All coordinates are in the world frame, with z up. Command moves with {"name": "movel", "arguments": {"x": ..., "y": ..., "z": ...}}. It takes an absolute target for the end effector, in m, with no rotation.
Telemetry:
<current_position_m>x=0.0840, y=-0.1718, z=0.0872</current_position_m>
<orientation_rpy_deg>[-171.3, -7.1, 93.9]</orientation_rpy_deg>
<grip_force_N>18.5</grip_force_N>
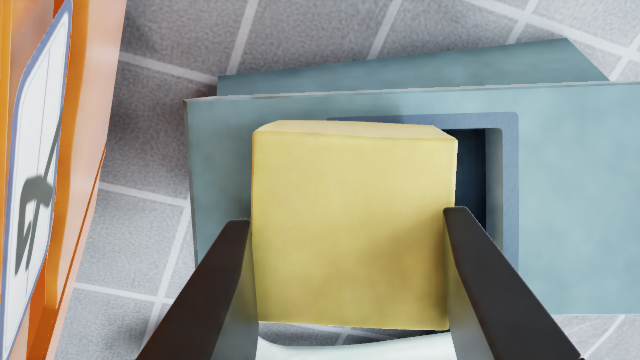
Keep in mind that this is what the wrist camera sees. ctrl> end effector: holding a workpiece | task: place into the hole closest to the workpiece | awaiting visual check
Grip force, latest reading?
18.5 N
